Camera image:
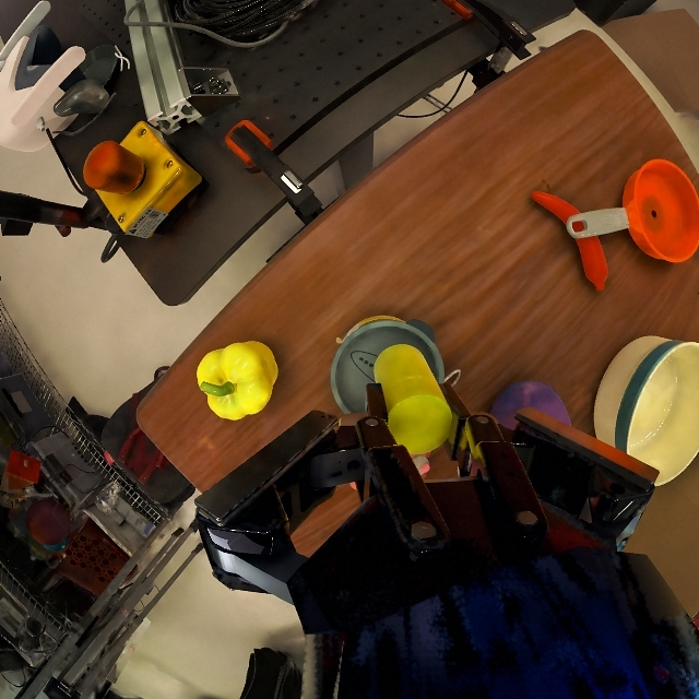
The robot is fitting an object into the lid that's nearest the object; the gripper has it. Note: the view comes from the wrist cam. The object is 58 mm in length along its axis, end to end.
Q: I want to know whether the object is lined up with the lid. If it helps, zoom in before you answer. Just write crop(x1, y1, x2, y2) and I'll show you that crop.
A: crop(310, 210, 570, 470)
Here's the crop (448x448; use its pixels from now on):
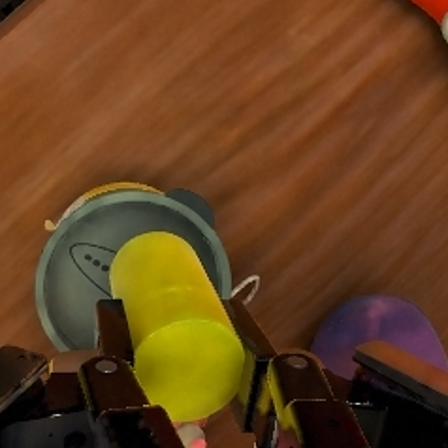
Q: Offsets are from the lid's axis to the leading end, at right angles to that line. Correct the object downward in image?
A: Yes
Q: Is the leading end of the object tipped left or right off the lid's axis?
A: Left
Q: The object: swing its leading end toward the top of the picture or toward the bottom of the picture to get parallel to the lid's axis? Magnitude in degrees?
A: 11 degrees down
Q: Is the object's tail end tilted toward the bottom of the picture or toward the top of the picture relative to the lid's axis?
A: Down
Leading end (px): (155, 274)
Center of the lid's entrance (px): (134, 291)
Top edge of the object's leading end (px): (157, 231)
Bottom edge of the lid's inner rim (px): (131, 374)
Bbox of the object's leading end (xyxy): [109, 231, 199, 314]
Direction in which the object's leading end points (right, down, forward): [0.00, -0.36, 0.93]
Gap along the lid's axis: 3.5 mm
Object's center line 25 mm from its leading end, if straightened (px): (164, 294)
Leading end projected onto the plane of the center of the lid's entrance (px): (154, 271)
